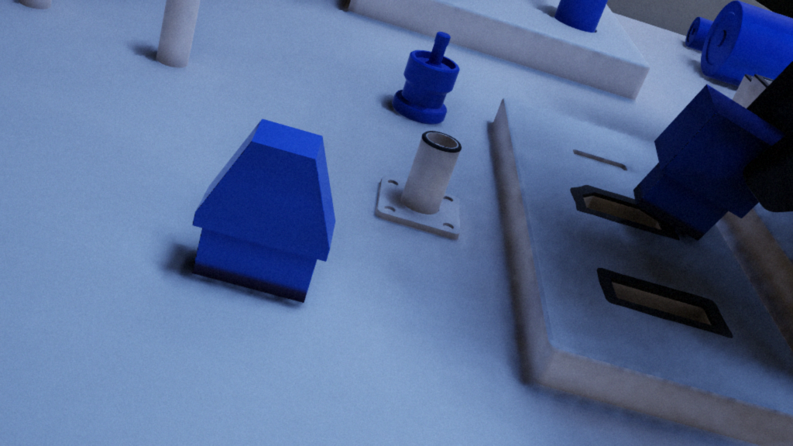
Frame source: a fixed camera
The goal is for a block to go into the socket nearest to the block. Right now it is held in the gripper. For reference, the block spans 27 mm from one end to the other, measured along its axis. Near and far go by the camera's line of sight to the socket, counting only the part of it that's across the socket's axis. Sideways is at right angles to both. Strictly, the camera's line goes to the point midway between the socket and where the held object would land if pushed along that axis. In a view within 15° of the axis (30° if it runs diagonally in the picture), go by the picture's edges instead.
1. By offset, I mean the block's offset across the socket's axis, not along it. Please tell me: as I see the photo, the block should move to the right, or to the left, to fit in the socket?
To the left
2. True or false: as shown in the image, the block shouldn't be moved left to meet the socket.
False
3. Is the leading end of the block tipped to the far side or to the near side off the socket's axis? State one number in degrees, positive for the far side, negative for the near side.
4
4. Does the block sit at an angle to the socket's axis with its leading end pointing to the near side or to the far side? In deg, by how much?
far side, 4°
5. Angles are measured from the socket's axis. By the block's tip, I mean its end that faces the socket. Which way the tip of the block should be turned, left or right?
It should be turned to the right.
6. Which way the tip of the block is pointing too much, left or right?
It points too much to the left.
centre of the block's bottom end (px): (664, 212)
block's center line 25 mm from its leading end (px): (746, 129)
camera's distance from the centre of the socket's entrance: 19.8 cm
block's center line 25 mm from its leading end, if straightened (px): (717, 109)
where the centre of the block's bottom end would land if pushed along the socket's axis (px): (659, 224)
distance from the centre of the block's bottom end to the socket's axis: 9 mm
